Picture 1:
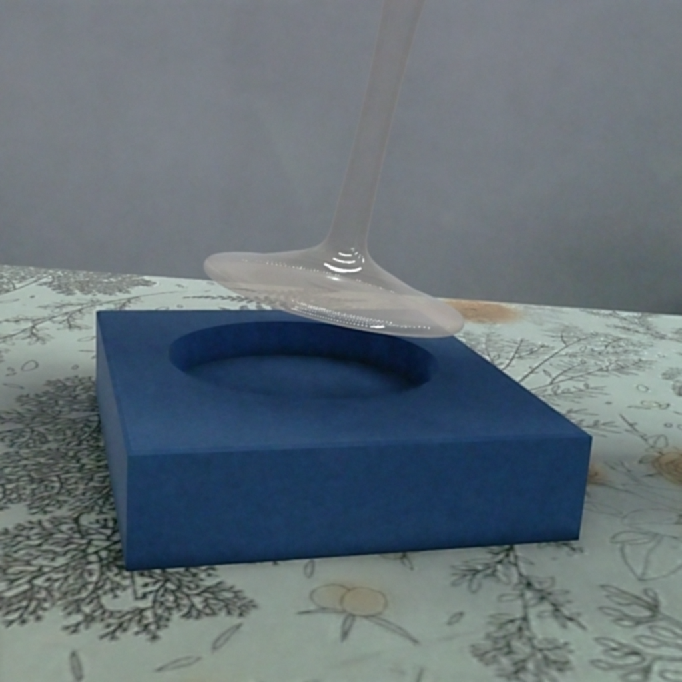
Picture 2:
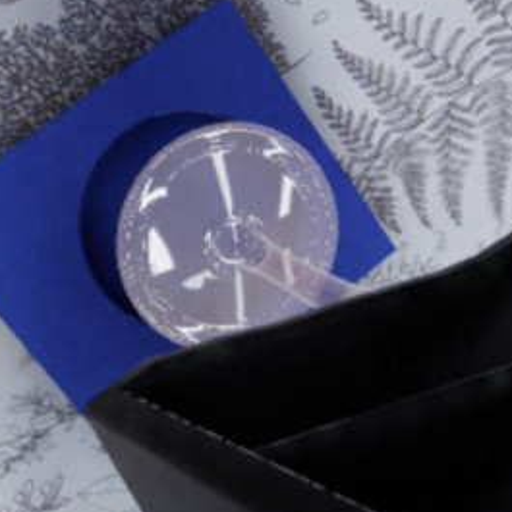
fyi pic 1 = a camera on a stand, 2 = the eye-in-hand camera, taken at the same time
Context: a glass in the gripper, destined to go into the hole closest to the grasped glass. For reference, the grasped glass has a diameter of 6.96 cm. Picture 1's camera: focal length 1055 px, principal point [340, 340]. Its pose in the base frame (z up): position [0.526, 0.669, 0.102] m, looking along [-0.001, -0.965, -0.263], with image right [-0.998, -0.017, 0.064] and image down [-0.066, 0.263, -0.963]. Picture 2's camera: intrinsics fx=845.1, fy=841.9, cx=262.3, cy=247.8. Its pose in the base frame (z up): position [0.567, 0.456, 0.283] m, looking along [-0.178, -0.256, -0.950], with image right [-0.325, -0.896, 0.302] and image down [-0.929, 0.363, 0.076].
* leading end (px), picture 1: [333, 297]
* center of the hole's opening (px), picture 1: [304, 355]
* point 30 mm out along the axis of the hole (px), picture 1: [310, 241]
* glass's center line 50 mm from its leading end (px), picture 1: [378, 107]
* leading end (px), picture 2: [230, 238]
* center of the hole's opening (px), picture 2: [194, 222]
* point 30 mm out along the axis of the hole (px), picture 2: [219, 227]
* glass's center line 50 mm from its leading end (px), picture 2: [303, 280]
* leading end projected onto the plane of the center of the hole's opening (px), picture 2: [218, 235]
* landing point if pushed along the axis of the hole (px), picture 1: [330, 351]
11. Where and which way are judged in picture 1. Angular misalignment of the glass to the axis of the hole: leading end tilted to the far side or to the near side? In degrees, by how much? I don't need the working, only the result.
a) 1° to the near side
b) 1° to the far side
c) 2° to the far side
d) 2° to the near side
d
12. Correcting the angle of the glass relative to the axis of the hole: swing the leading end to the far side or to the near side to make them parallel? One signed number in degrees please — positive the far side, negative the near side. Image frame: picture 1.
2
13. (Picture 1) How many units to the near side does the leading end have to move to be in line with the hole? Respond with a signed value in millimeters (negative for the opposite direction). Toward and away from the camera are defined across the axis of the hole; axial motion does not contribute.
5.6
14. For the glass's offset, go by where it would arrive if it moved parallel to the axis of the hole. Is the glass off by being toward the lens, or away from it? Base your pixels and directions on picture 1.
Away from the lens, 5.6 mm.
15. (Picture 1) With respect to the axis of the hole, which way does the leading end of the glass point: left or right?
left
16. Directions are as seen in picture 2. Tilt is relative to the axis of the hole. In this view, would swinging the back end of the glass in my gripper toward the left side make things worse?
No
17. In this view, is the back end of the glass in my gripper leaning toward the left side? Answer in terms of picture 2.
No
